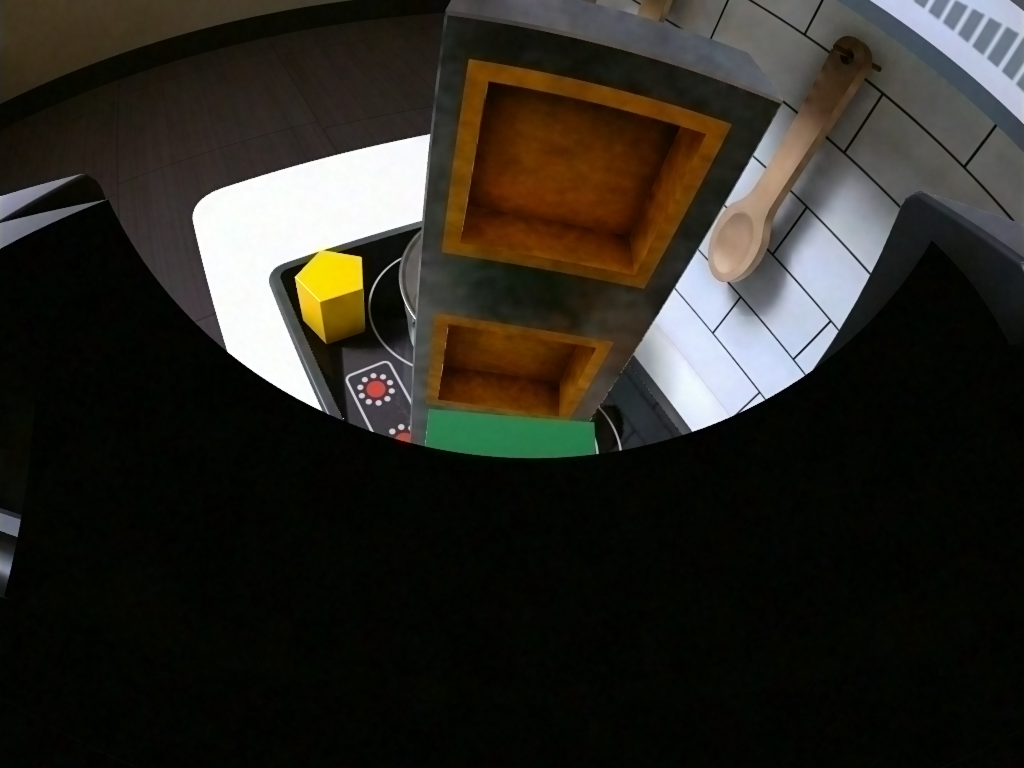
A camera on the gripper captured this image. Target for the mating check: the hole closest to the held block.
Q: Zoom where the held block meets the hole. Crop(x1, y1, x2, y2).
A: crop(340, 230, 680, 570)
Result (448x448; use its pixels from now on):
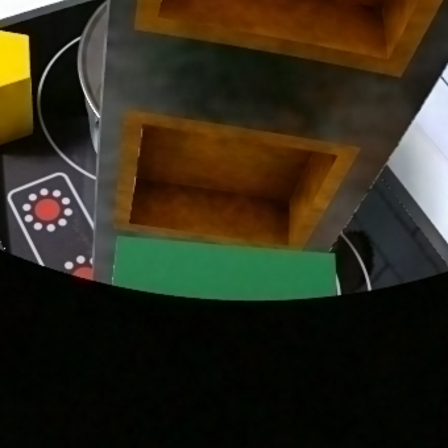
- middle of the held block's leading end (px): (216, 286)
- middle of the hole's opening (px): (224, 192)
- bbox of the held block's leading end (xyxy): [117, 235, 335, 323]
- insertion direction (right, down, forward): [0.06, -0.84, 0.54]
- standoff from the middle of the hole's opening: 25 mm
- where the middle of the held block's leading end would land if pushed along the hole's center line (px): (224, 179)
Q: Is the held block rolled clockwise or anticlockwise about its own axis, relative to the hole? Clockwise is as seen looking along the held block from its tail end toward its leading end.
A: anticlockwise
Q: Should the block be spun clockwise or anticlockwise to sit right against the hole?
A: clockwise
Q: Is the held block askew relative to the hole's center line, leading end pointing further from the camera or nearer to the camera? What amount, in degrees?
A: nearer, 3°
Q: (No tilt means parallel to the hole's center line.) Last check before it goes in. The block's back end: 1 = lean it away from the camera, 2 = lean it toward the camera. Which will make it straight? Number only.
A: 2
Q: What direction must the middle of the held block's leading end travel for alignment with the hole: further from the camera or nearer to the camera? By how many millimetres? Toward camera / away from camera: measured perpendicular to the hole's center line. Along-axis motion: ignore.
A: further, 5 mm
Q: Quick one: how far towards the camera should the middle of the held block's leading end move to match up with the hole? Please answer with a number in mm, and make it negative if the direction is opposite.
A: -5
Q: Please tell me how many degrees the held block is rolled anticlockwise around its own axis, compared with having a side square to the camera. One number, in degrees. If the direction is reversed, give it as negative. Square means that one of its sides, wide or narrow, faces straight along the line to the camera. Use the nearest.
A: -5
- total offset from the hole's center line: 5 mm
